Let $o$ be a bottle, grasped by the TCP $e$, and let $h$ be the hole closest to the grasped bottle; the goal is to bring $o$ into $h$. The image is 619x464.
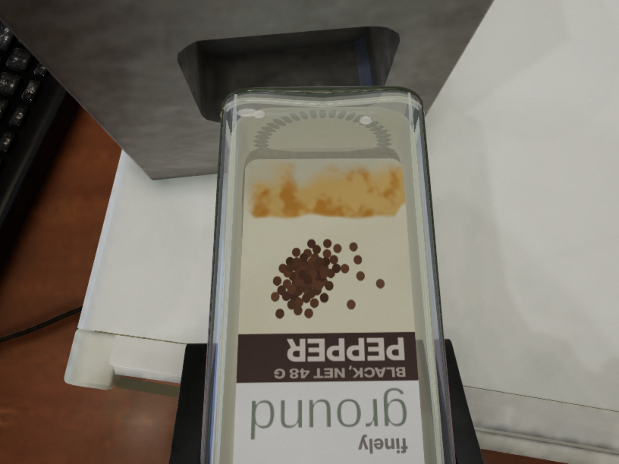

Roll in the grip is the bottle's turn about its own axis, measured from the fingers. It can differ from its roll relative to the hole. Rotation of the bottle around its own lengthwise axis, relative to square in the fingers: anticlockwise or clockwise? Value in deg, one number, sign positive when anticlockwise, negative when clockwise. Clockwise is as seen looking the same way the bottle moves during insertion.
1.5

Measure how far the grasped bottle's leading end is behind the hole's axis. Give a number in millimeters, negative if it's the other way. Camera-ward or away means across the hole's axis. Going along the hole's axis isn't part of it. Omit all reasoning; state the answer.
0.7

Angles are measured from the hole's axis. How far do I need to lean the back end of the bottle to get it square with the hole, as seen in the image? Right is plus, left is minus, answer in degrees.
5.8°

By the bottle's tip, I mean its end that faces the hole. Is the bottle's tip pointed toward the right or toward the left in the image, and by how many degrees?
Toward the right, 5.8°

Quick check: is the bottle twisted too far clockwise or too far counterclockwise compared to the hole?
counterclockwise

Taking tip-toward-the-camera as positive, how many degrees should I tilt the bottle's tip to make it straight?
9.7 degrees

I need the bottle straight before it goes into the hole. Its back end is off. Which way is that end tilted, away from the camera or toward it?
Toward the camera.
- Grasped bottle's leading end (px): (322, 130)
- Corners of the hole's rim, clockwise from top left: (169, 42), (406, 22), (376, 109), (205, 125)
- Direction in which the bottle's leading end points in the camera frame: [-0.02, -0.92, 0.39]
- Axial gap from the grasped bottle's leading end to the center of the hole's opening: 12.9 mm
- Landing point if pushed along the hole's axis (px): (316, 80)
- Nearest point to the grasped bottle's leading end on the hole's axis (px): (297, 132)
